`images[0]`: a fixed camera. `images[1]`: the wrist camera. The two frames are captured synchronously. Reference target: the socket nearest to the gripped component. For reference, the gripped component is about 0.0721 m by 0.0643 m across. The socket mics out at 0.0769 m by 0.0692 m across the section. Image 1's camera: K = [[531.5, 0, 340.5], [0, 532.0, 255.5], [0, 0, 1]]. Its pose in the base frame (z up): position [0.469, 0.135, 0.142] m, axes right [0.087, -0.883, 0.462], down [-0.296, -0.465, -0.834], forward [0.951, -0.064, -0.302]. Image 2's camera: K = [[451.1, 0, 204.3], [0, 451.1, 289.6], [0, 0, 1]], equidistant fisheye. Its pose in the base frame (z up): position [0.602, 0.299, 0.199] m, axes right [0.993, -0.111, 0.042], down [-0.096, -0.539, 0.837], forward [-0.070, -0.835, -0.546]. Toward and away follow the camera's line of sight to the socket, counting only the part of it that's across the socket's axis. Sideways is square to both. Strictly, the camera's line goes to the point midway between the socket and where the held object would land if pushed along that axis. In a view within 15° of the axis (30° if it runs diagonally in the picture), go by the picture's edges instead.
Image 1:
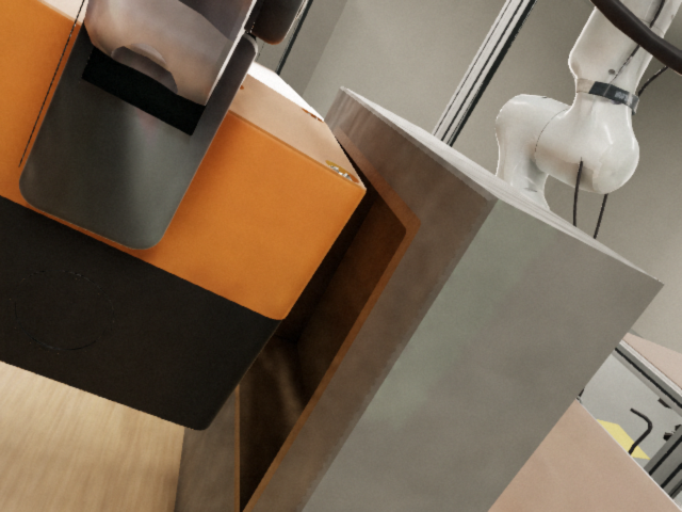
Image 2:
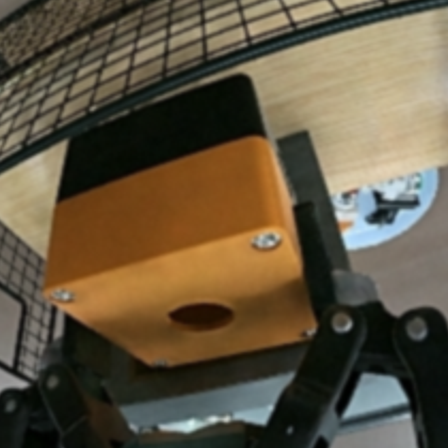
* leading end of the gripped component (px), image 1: (279, 255)
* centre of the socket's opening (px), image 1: (295, 292)
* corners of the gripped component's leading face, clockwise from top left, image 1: (328, 123), (372, 193), (212, 436), (227, 289)
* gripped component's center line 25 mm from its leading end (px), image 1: (190, 210)
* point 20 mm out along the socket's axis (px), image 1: (219, 263)
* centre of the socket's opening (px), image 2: (211, 288)
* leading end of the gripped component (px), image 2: (229, 283)
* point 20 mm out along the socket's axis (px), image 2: (193, 264)
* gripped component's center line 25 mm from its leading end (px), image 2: (208, 254)
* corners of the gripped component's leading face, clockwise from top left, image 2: (156, 241), (295, 203), (323, 336), (158, 369)
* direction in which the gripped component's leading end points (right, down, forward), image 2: [0.36, 0.43, 0.83]
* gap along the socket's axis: 5.3 mm
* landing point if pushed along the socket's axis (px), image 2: (234, 289)
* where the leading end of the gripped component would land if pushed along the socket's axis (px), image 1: (297, 262)
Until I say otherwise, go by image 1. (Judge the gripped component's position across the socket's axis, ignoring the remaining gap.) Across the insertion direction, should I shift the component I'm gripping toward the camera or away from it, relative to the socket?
I should shift it toward the camera.
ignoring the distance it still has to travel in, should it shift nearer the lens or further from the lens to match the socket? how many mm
nearer the lens, 8.2 mm
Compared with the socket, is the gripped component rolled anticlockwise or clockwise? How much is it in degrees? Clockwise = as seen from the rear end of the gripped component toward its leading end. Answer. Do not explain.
clockwise, 1°
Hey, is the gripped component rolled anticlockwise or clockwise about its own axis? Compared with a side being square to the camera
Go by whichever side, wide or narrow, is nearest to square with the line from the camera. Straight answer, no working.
clockwise
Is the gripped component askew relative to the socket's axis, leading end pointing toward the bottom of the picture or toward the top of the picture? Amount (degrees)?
down, 5°
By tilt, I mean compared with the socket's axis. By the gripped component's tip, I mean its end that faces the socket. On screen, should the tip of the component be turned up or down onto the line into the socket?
up
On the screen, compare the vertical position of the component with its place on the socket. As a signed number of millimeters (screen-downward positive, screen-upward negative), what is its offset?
-7.4 mm
